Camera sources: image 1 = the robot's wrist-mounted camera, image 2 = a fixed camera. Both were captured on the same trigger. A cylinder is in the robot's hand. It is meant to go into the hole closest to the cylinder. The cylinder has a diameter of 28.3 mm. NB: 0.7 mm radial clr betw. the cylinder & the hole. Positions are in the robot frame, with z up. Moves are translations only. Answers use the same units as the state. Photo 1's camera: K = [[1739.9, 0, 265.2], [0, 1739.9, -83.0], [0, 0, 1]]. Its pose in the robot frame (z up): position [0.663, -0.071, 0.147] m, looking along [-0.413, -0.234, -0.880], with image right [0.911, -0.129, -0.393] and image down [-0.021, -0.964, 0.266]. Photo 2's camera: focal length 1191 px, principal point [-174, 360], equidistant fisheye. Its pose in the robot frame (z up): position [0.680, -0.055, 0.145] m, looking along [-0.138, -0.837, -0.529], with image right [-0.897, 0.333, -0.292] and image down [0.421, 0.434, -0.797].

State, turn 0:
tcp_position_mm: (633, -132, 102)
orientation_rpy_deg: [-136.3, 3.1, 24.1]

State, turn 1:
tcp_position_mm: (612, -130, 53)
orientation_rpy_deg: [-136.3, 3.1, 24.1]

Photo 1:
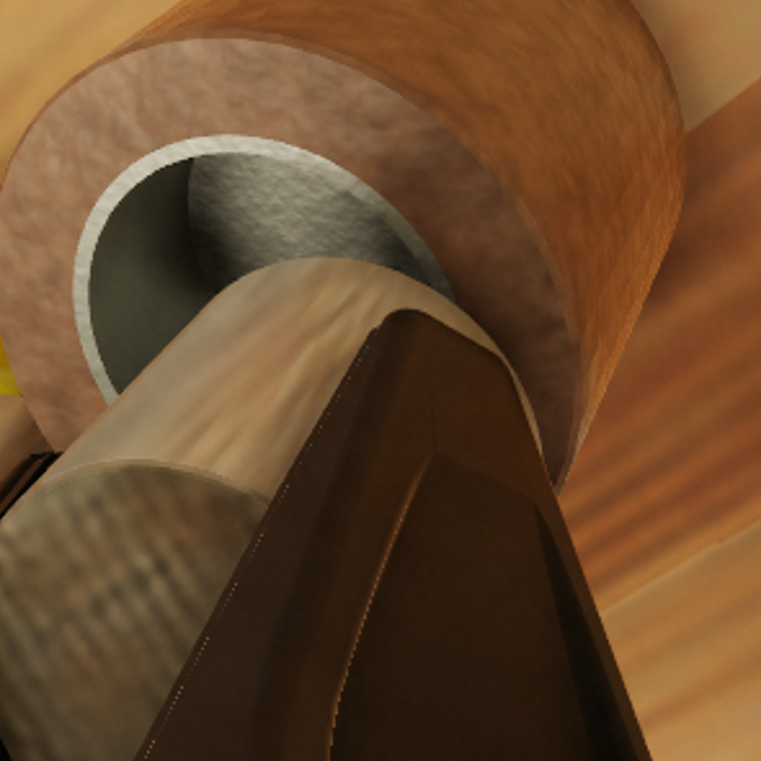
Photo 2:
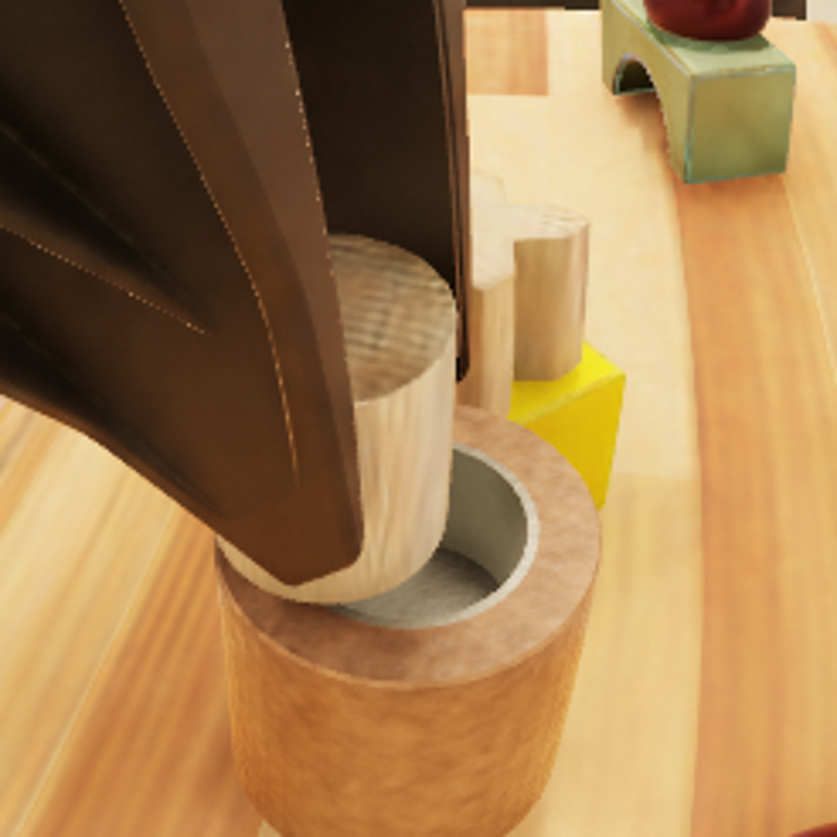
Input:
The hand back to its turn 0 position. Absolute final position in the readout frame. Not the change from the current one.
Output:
(633, -132, 102)
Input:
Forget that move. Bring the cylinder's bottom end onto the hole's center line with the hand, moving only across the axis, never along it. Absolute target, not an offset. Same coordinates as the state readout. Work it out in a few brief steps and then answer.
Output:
Now at (612, -130, 53)
Move by (-8, 6, 0)
x: 612 - 8 = 604
y: -130 + 6 = -124
z: 53 + 0 = 53
Answer: (604, -124, 53)
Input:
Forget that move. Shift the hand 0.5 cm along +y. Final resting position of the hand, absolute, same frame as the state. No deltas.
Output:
(612, -125, 53)
